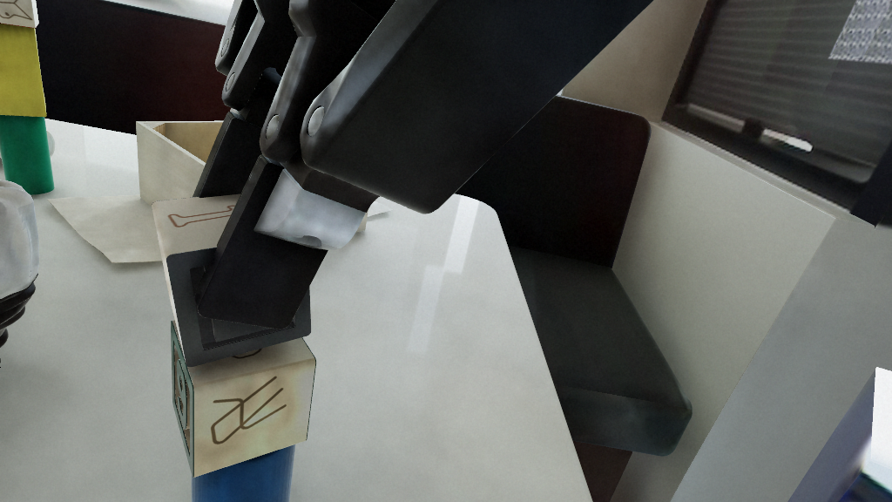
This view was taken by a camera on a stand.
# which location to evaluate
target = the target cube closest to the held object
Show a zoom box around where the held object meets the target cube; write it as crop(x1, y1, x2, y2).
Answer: crop(70, 160, 350, 440)
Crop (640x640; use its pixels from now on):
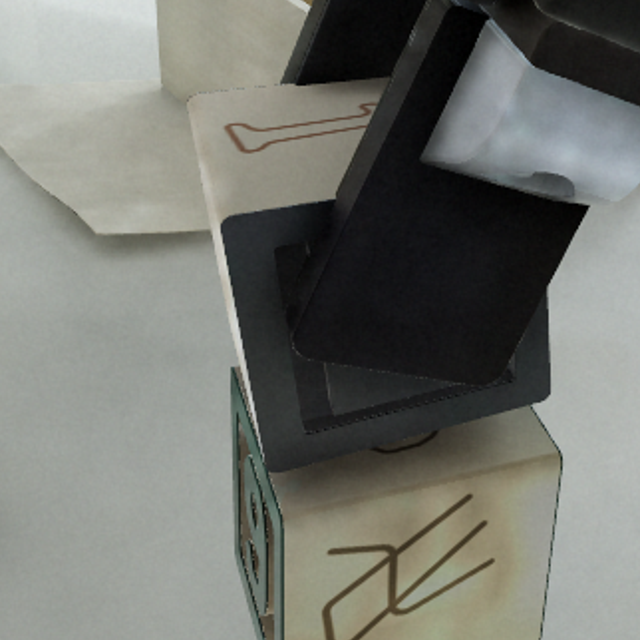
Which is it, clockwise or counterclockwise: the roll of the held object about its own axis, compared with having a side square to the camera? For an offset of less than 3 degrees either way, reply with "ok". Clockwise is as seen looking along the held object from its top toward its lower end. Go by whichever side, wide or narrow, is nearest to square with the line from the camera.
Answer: Counterclockwise
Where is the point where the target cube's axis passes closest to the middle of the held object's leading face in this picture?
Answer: [396, 383]
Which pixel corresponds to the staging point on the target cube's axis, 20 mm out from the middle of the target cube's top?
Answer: [400, 261]
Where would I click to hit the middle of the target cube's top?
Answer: [395, 408]
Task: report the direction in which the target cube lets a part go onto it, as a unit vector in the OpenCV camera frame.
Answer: [-0.20, 0.89, 0.41]
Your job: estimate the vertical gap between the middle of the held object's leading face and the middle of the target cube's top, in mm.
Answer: 3.6 mm
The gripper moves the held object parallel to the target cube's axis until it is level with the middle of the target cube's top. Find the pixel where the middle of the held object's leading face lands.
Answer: [386, 385]
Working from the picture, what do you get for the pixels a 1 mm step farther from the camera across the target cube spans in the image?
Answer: 5.1
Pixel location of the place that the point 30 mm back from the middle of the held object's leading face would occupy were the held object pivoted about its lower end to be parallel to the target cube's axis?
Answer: [392, 131]
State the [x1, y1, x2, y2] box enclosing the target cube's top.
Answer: [228, 322, 565, 522]
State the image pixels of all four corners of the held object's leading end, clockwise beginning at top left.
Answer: [229, 322], [477, 272], [552, 400], [267, 476]
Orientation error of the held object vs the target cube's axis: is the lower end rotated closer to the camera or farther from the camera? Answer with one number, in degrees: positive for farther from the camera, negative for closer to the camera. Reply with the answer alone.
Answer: 1
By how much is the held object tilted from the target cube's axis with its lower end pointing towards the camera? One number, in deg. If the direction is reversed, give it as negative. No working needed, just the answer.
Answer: -1
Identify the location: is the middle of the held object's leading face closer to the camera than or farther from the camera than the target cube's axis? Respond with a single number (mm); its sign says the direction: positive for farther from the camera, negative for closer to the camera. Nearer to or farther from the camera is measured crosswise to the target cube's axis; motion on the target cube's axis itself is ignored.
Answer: 4.7
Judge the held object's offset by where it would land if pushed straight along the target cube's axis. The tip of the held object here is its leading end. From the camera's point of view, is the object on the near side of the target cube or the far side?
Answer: The far side.
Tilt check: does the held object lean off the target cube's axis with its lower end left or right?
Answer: Right
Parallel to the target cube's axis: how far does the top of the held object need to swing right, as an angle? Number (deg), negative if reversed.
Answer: 6
